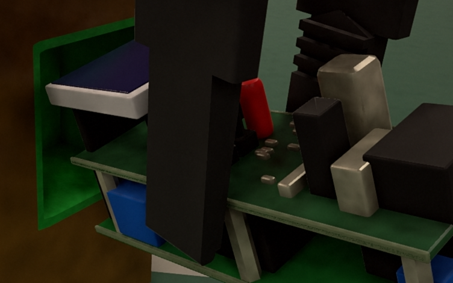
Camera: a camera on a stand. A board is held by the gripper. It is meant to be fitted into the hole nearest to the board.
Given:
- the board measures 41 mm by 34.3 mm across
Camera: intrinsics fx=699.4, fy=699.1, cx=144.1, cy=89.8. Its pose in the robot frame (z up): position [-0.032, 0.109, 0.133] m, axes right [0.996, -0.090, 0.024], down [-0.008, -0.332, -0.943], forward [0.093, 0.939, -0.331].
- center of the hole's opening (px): [95, 118]
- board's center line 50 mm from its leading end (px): [278, 159]
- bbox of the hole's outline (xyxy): [39, 23, 142, 221]
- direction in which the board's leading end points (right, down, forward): [-0.64, -0.08, 0.76]
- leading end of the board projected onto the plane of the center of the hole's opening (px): [94, 119]
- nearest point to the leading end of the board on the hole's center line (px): [124, 128]
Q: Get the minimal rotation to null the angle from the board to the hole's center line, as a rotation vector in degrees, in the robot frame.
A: [8, 8, 10]
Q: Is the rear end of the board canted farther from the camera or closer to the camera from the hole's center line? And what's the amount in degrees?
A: closer, 15 degrees
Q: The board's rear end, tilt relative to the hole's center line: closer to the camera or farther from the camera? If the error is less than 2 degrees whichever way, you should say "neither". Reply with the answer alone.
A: closer
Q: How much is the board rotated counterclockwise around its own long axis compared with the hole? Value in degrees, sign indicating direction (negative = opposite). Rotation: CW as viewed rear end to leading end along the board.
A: 13
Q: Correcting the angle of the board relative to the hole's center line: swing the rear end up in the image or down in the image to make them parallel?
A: down
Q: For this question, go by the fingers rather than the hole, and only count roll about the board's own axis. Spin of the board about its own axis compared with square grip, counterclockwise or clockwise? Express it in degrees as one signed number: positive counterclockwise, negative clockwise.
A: 14
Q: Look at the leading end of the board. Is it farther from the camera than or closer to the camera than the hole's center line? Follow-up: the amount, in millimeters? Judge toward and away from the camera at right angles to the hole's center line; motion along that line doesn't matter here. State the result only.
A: closer, 0.3 mm
